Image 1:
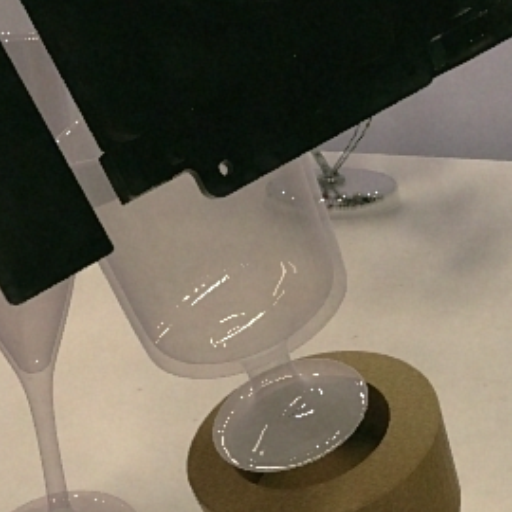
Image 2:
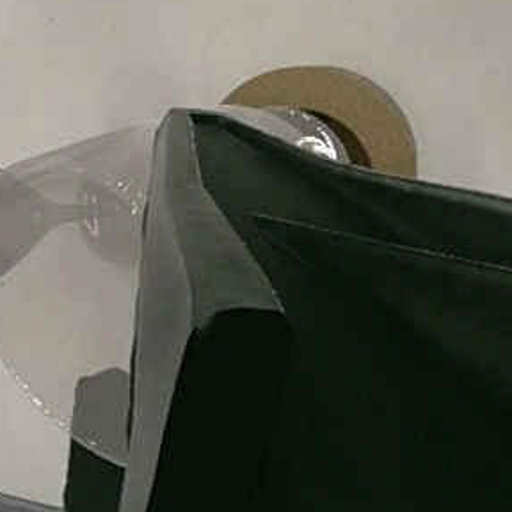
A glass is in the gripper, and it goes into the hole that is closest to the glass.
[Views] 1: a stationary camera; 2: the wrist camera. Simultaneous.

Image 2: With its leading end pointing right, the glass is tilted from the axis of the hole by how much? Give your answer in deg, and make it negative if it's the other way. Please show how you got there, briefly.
Leading end at [281, 178]
50 mm back along its center line: [228, 223]
If it were straight, that would be at [231, 221]
The difference has a component of 3.2 px left
At about 3.22 px/mm, that's 3.2 / 3.22 = 1.0 mm
Its rear end leans asin(1.0 / 50) = 1° that way, so its leading end points right
Answer: 1

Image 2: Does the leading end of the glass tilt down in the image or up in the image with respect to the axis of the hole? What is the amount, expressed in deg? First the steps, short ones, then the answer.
Leading end at [281, 178]
50 mm back along its center line: [228, 223]
If it were straight, that would be at [231, 221]
The difference has a component of 2.2 px down in the image
At about 3.28 px/mm, that's 2.2 / 3.28 = 0.7 mm
Its rear end leans asin(0.7 / 50) = 1° that way, so its leading end points up in the image
Answer: Up, 1°
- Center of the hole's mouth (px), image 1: [306, 428]
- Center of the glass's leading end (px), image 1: [290, 416]
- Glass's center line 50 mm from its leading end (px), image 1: [240, 298]
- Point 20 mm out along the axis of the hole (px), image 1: [289, 383]
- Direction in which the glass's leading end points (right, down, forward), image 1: [0.36, 0.77, 0.53]
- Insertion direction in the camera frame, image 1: [0.34, 0.77, 0.53]
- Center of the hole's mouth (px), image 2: [300, 182]
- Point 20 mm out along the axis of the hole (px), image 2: [286, 197]
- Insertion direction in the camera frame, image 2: [0.25, -0.29, 0.92]
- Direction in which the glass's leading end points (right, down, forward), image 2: [0.27, -0.30, 0.91]
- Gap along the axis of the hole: 2.6 mm
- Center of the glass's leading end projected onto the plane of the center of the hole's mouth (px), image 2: [283, 177]
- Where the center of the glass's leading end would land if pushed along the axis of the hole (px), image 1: [292, 422]

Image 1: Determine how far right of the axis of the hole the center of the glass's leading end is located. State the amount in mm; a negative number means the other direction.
-3.8

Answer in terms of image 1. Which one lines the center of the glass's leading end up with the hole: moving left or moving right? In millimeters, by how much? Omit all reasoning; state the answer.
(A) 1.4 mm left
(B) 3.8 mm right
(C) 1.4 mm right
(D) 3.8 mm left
B
